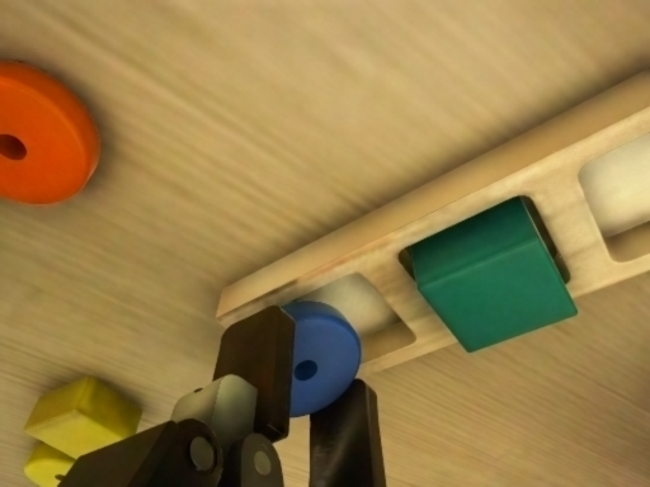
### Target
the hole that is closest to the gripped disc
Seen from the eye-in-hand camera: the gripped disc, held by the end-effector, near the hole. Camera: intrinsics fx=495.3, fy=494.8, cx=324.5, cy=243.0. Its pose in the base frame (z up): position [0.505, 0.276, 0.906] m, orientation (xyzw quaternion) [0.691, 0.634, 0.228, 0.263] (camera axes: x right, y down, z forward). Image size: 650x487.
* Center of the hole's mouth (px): (339, 330)
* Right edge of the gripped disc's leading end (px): (350, 339)
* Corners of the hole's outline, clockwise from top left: (254, 318), (358, 269), (420, 341), (324, 378)
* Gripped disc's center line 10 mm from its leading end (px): (305, 370)
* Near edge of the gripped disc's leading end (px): (289, 300)
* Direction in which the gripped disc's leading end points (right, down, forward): [-0.35, -0.41, 0.84]
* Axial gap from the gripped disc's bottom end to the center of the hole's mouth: 8.9 mm
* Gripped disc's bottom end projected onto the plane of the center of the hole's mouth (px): (296, 328)
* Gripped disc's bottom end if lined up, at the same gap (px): (339, 352)
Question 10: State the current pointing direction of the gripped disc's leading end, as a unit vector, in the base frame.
[0.21, -0.39, -0.90]
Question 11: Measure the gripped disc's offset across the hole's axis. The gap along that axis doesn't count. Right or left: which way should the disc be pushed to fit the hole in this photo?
It should be pushed to the right.
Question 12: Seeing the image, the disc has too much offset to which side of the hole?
The left
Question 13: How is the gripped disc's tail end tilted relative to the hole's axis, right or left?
Right
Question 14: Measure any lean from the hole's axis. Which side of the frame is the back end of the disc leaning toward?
Right
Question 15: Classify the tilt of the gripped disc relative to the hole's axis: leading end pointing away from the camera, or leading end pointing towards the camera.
Away
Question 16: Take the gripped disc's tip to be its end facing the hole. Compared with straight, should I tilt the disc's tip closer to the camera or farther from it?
Closer to the camera.
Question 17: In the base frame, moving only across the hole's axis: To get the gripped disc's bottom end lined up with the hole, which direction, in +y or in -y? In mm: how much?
+y, 13.9 mm
